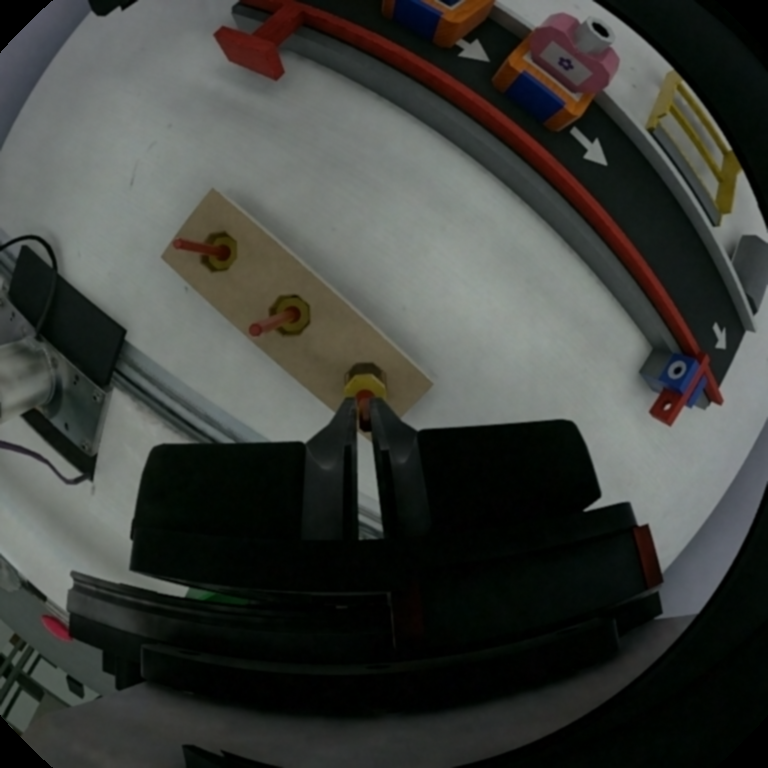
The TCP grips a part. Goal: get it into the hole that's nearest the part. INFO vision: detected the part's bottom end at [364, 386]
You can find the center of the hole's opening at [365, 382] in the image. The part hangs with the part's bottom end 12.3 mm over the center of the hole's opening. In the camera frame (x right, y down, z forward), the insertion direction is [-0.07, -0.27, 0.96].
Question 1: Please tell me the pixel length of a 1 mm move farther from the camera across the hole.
1.6
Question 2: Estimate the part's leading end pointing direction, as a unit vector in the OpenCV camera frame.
[-0.07, -0.21, 0.98]
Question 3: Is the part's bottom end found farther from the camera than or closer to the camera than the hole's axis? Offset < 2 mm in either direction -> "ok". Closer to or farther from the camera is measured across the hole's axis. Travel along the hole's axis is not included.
ok
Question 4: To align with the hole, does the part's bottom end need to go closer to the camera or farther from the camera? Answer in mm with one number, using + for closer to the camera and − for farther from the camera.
-1
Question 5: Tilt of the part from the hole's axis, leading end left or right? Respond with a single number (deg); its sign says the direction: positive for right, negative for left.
0
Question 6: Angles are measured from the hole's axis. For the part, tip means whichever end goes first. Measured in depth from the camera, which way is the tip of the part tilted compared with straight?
Away from the camera
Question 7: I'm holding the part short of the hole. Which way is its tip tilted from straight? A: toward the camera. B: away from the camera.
B
